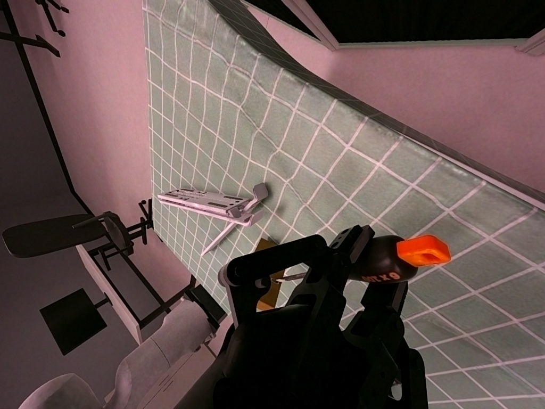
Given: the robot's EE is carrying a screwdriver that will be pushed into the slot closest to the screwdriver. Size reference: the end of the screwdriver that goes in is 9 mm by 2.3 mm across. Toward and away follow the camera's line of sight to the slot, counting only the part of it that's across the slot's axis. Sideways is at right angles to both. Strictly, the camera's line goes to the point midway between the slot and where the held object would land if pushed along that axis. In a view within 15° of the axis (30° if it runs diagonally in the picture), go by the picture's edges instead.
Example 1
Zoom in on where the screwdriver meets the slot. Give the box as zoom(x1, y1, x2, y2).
zoom(220, 240, 320, 340)
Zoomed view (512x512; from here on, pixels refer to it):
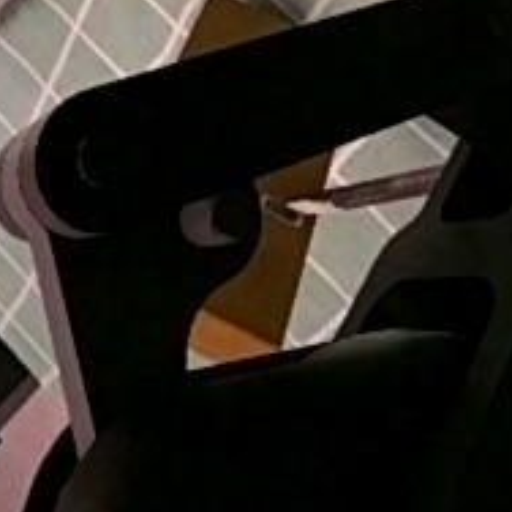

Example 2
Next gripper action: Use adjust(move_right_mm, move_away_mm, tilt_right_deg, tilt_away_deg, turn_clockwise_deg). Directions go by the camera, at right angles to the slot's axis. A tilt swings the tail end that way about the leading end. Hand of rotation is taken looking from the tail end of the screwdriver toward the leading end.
adjust(-2.7, 1.8, -17, 15, 10)
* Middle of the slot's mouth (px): (281,210)
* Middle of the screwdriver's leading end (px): (295,207)
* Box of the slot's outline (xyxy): [262, 196, 300, 225]
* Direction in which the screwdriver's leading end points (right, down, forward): [-0.42, 0.42, 0.80]
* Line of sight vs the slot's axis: 36°
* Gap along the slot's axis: 7.6 mm
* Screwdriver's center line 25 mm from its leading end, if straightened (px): (330,159)
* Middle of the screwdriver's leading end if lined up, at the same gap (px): (291,196)
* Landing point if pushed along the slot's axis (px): (286,221)
